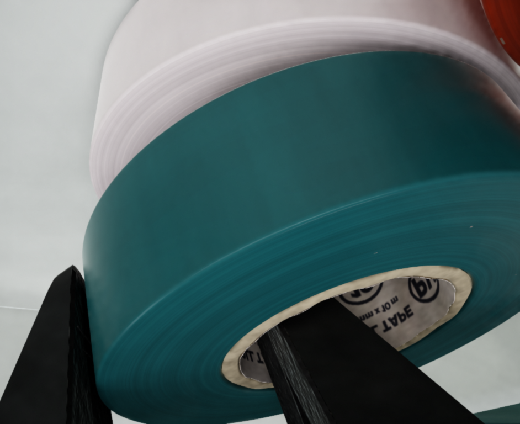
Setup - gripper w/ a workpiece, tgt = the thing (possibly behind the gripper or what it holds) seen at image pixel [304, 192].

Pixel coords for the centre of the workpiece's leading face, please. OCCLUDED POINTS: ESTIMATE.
(303, 231)
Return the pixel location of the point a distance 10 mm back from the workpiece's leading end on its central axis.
(325, 284)
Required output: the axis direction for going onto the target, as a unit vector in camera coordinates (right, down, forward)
[-0.02, -0.86, 0.50]
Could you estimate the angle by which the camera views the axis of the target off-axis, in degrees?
58°
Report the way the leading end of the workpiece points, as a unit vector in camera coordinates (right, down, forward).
[-0.26, -0.78, 0.56]
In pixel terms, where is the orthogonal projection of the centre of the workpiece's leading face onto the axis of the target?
(309, 241)
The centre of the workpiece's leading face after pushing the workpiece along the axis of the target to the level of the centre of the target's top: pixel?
(299, 180)
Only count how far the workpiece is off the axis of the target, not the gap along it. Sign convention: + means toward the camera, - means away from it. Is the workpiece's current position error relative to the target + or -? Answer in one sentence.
The error is +.
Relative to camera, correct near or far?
Far
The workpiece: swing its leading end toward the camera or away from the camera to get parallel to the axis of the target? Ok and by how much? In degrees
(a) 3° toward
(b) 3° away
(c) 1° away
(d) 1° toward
a
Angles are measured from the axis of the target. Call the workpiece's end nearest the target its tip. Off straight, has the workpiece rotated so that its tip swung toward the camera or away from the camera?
Away from the camera
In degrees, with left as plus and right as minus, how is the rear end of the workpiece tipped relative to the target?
-15°
